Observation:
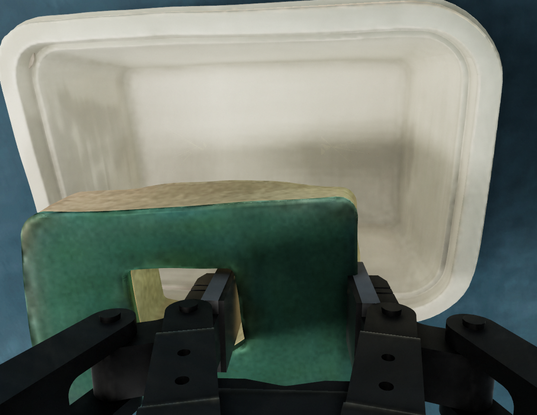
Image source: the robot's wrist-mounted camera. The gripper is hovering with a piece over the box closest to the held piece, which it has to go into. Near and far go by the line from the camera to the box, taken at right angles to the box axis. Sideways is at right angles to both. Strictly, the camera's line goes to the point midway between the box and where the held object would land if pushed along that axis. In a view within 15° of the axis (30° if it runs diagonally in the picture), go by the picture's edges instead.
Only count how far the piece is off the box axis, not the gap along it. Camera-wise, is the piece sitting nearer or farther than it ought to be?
farther
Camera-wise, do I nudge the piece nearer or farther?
nearer
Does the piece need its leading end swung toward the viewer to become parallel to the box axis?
Yes
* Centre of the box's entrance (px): [237, 185]
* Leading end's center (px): [214, 274]
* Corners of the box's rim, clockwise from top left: [6, 40], [486, 24], [446, 315], [71, 293]
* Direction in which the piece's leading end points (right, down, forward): [0.05, -0.21, 0.98]
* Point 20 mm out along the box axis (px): [224, 205]
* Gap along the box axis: 17 mm
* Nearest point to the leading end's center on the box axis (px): [226, 201]
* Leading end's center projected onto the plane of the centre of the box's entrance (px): [225, 252]
